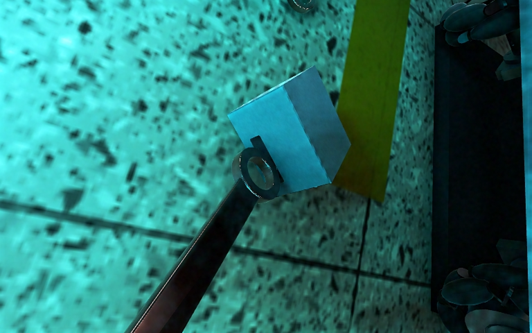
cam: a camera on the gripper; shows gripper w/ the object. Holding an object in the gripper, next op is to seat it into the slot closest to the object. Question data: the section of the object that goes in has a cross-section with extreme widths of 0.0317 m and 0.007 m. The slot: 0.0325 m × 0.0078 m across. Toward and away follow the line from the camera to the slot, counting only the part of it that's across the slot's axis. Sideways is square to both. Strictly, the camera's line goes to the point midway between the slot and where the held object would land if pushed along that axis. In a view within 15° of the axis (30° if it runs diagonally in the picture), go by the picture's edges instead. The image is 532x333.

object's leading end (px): (266, 160)
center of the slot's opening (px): (267, 160)
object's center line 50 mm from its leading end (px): (231, 214)
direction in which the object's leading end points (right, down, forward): [0.33, -0.52, 0.79]
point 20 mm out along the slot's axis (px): (251, 176)
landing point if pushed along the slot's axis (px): (267, 160)

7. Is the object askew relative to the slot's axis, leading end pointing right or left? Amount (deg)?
left, 7°

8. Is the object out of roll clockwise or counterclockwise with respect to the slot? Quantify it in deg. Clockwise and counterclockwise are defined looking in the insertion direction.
counterclockwise, 9°

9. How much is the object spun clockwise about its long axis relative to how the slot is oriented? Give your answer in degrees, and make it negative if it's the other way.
-9
